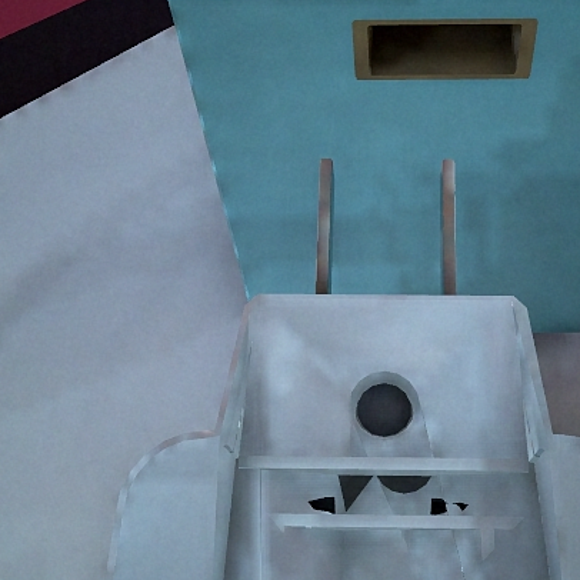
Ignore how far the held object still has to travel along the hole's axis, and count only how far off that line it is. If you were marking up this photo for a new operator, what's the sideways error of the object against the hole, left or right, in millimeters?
Left, 6.0 mm

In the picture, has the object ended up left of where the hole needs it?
Yes

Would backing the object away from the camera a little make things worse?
Yes

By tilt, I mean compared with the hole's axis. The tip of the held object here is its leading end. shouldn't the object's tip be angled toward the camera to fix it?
no

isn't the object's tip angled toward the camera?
yes

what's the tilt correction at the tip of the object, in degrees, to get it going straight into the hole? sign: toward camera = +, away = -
-12°
